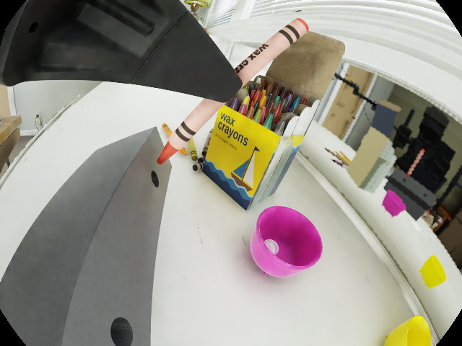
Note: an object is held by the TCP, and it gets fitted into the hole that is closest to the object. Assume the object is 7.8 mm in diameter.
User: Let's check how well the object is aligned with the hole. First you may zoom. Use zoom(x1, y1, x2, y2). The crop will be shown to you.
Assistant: zoom(120, 100, 230, 210)
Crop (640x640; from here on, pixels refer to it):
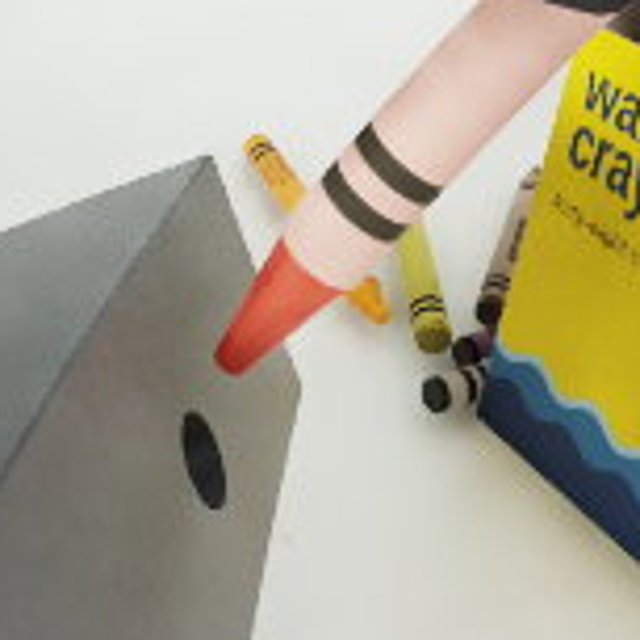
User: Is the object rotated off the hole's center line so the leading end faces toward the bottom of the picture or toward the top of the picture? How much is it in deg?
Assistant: 27.4 deg down
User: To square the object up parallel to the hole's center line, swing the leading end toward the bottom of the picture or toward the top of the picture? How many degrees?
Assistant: 27.4 deg up
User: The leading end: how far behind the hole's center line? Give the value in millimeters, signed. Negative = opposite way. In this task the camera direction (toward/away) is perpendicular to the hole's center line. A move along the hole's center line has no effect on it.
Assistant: -4.4
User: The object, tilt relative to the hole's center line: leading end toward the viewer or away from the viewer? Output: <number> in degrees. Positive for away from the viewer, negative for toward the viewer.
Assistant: 18.8
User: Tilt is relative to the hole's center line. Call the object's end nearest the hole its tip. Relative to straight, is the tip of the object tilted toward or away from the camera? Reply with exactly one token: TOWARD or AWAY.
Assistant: AWAY
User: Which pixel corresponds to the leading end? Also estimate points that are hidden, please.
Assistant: (227, 365)
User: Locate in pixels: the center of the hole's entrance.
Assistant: (204, 460)
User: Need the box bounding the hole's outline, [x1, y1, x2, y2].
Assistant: [181, 410, 226, 510]
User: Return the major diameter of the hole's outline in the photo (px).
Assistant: 103
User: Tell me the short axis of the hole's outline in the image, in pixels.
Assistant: 36
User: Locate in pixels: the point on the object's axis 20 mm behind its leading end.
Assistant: (373, 192)
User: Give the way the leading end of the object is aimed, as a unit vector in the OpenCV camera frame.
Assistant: [-0.71, 0.63, 0.31]
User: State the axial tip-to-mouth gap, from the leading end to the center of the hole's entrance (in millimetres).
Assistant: 6.2
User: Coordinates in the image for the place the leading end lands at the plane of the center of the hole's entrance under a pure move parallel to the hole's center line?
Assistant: (164, 385)
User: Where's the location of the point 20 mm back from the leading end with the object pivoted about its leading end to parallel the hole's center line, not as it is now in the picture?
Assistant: (452, 297)
